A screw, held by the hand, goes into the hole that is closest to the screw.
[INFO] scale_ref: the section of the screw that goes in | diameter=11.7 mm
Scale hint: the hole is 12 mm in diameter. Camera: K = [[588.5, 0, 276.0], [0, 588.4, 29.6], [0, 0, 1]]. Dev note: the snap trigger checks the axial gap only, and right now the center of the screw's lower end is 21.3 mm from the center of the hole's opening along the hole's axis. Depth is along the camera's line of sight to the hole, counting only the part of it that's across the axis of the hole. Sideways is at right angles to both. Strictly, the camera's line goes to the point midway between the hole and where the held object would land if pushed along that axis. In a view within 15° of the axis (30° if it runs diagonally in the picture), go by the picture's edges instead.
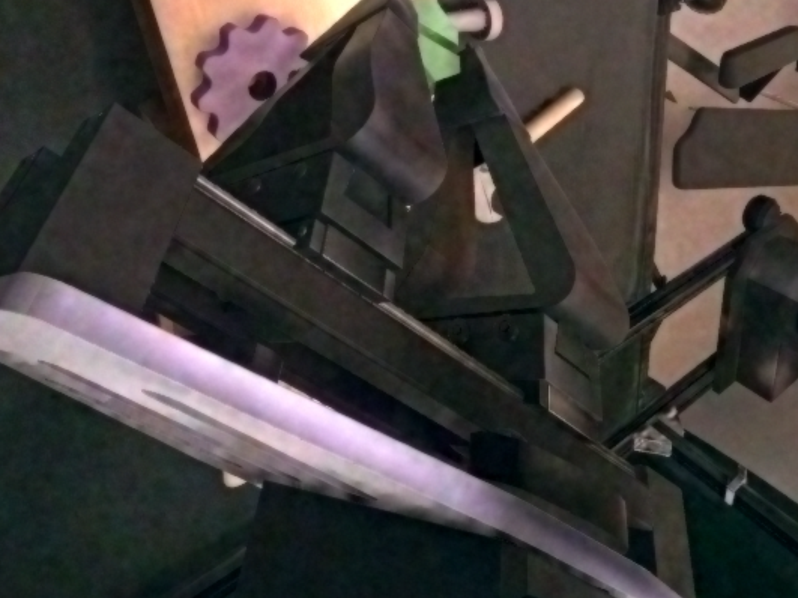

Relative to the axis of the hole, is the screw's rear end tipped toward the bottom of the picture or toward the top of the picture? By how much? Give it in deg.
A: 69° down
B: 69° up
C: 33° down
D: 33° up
D
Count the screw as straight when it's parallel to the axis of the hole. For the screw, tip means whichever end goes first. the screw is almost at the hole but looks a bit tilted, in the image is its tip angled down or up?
its tip is angled down.
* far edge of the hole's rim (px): [274, 92]
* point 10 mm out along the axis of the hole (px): [274, 93]
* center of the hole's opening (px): [262, 86]
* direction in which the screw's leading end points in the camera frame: [-0.65, 0.31, 0.70]
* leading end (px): [296, 85]
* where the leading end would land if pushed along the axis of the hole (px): [269, 69]
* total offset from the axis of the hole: 0.0068 m
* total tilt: 33°
